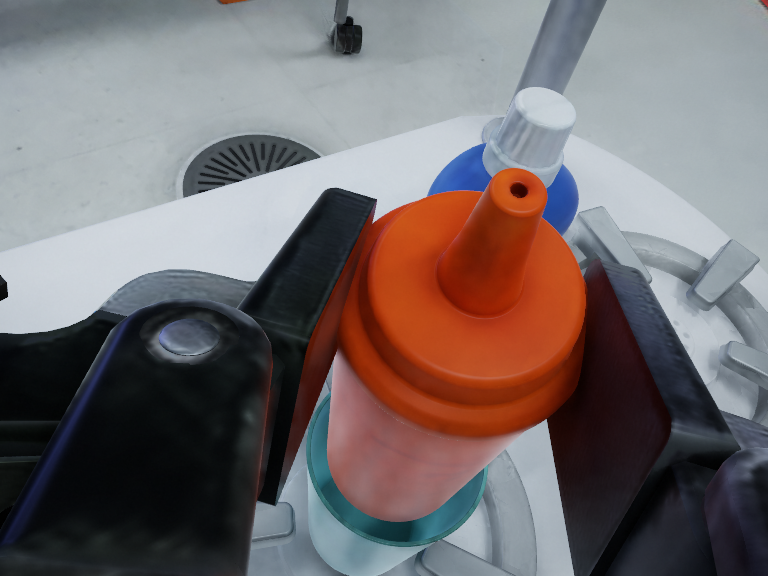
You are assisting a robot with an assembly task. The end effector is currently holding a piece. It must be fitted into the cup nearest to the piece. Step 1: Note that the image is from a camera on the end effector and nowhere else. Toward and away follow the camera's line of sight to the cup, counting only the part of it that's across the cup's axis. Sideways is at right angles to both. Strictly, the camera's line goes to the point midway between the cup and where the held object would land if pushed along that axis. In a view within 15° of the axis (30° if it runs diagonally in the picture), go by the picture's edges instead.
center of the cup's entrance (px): [399, 449]
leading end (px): [395, 449]
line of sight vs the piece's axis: 14°
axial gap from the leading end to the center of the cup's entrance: 5.4 mm
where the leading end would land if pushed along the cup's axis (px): [392, 457]
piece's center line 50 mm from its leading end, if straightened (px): [445, 351]
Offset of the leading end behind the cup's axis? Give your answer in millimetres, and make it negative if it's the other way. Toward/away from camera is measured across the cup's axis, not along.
-2.9
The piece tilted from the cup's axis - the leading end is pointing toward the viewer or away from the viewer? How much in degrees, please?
away, 10°
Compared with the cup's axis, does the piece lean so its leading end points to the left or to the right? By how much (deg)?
0°
